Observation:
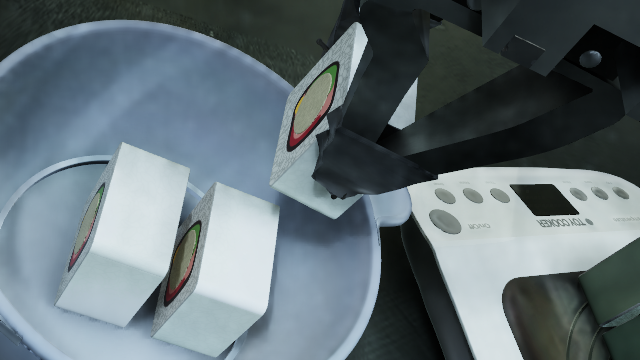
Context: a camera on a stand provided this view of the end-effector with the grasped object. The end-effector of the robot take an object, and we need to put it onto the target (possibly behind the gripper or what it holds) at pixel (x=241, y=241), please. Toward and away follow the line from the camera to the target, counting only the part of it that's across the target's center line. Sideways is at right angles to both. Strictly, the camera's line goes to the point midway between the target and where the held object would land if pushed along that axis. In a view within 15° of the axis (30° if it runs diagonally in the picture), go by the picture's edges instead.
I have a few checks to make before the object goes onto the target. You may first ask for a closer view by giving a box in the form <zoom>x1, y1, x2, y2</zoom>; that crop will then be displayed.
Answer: <zoom>100, 10, 450, 360</zoom>
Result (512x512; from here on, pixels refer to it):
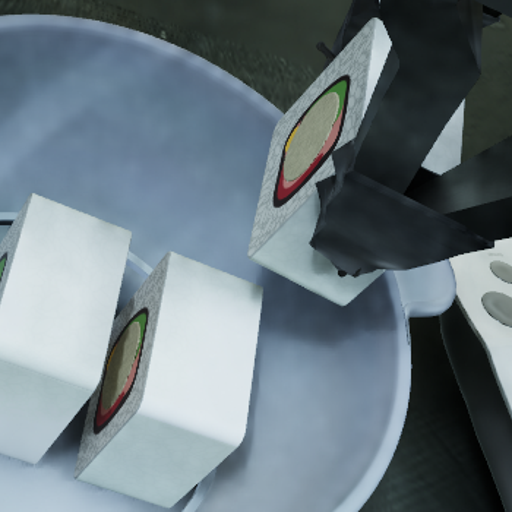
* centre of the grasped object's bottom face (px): [222, 236]
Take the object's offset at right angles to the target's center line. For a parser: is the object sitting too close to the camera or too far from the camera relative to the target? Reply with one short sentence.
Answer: It is too far from the camera.
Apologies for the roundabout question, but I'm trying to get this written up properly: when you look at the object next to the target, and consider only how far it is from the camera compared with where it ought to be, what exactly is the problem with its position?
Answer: It's too far from the camera
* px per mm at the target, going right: 5.2
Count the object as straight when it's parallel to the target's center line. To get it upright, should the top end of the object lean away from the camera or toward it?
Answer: toward
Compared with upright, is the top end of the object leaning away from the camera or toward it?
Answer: away
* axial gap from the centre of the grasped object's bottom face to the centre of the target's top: 4 mm
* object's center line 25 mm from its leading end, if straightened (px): [279, 167]
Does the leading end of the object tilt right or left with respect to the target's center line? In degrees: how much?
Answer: 3° left
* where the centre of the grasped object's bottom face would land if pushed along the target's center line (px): [214, 246]
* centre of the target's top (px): [207, 339]
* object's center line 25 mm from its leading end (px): [286, 169]
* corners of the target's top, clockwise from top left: [169, 247], [265, 283], [247, 436], [141, 401]
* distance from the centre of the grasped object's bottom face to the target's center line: 22 mm
